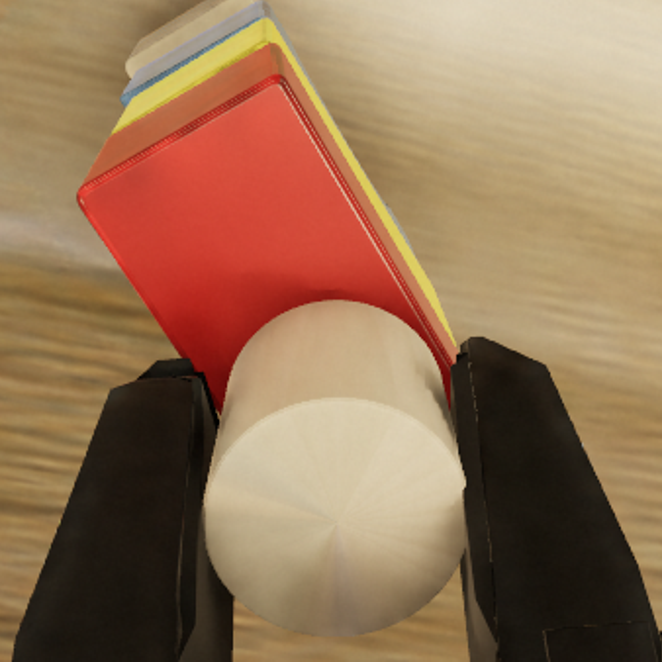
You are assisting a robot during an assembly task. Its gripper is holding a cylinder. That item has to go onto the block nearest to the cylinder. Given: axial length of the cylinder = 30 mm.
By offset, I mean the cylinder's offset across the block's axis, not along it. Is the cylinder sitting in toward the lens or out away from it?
out
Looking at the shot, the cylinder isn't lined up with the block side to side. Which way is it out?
Right
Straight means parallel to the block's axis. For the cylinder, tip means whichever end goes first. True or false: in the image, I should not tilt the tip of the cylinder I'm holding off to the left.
False
